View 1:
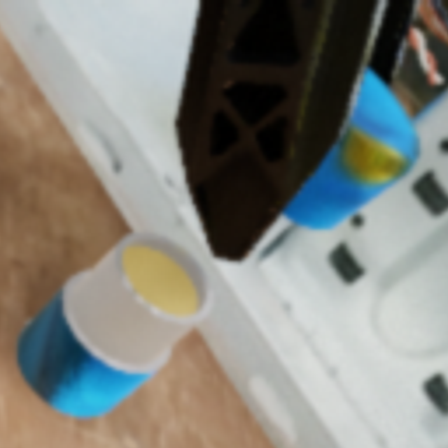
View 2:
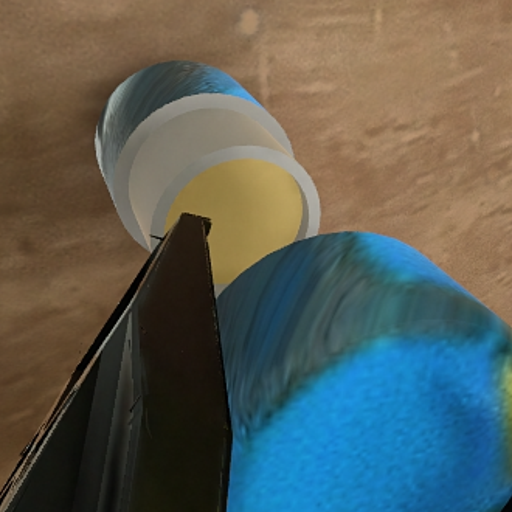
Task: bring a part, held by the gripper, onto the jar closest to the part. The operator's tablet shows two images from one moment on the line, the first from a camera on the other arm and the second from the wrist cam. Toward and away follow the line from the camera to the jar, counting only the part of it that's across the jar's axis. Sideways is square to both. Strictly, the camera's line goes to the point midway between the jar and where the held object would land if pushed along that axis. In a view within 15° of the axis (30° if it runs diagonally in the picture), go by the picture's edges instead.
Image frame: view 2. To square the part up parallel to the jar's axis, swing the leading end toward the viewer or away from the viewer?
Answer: Toward
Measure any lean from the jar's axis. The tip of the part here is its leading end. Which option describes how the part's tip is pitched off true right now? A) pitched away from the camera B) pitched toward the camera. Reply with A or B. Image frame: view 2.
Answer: A
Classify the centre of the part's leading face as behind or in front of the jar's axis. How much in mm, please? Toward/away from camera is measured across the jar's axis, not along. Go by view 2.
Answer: 0.4 mm in front
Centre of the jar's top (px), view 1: x=164, y=276
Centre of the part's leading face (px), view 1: x=279, y=169
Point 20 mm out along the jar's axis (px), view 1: x=227, y=218
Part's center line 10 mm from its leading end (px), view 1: x=323, y=133
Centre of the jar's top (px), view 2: x=239, y=229
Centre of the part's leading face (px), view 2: x=327, y=364
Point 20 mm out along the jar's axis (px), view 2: x=286, y=298
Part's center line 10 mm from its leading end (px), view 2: x=361, y=414
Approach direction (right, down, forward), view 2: [-0.43, -0.50, 0.75]
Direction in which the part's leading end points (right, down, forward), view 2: [-0.37, -0.40, 0.84]
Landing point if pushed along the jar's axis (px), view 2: x=236, y=228
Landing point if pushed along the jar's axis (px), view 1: x=165, y=275
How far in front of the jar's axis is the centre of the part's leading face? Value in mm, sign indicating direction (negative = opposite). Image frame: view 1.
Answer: -0.6
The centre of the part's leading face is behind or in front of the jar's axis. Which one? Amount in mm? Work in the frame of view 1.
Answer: 0.6 mm behind
